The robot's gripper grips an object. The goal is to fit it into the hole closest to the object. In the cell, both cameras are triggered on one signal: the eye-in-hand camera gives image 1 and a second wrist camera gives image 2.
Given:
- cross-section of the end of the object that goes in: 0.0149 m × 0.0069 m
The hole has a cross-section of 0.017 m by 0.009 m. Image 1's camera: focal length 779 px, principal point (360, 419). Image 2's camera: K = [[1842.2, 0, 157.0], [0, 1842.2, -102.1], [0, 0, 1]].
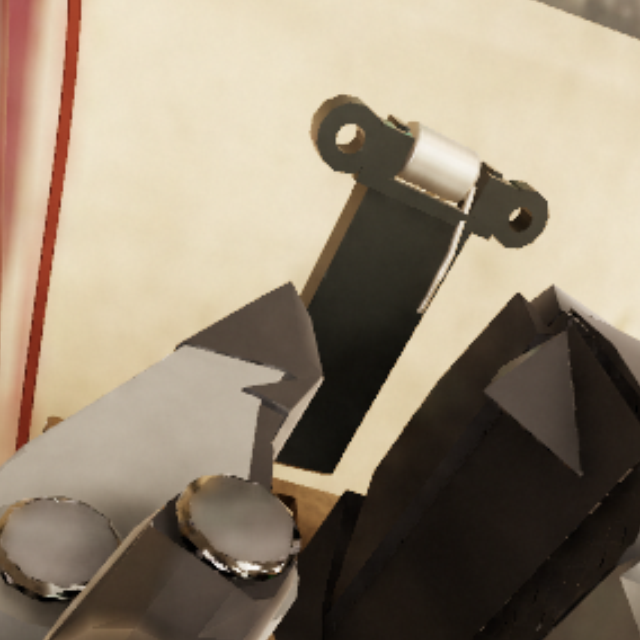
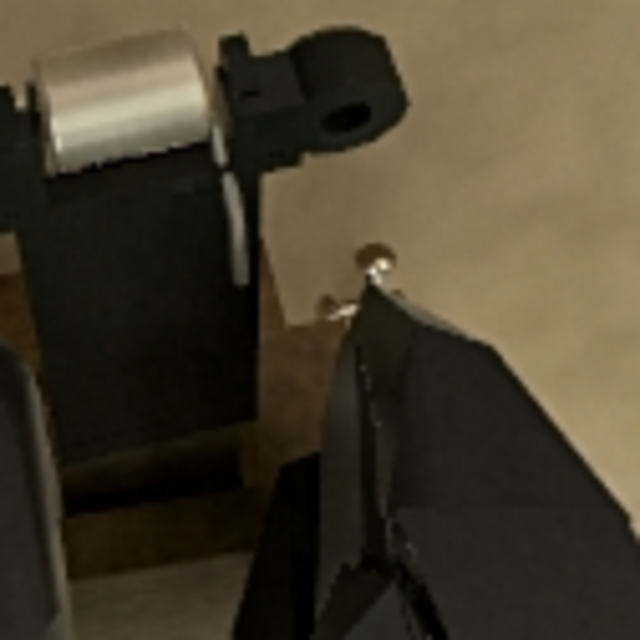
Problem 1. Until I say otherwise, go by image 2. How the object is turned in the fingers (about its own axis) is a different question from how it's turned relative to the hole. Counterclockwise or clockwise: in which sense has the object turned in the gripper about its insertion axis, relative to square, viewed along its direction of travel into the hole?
Counterclockwise
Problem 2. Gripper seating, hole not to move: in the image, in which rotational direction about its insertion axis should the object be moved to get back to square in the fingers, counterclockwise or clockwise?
Clockwise
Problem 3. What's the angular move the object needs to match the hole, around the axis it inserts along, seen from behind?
5 degrees clockwise
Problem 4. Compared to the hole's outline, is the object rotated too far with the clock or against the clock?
against
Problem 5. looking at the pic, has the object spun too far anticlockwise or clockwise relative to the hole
anticlockwise
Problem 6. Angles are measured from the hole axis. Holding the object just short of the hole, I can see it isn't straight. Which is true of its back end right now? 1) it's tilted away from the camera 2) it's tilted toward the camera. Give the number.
1
